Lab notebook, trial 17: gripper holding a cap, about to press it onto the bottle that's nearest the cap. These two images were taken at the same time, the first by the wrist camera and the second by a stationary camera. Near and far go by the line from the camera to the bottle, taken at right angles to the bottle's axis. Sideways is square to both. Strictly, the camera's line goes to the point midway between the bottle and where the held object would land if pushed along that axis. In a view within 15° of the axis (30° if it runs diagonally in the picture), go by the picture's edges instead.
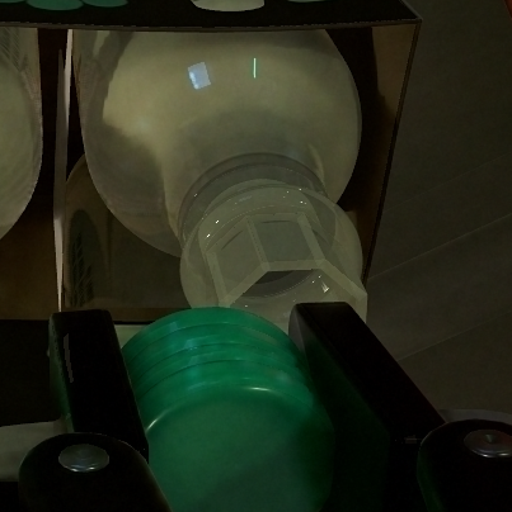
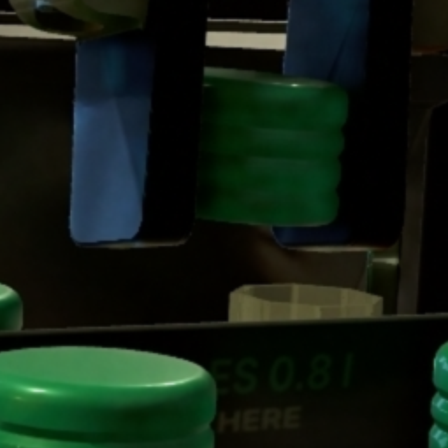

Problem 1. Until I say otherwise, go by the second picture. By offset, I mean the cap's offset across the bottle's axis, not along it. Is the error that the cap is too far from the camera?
No
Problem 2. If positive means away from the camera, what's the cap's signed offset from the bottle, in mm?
-9 mm
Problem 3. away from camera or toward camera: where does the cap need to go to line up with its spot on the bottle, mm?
away from camera, 9 mm
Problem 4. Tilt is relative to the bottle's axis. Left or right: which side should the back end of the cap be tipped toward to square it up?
Left
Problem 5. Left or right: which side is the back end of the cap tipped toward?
Right
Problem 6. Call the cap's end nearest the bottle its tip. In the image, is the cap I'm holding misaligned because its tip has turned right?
No
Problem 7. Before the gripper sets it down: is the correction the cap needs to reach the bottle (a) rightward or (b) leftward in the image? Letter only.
a
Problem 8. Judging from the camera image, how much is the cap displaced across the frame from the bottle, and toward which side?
10 mm toward the left
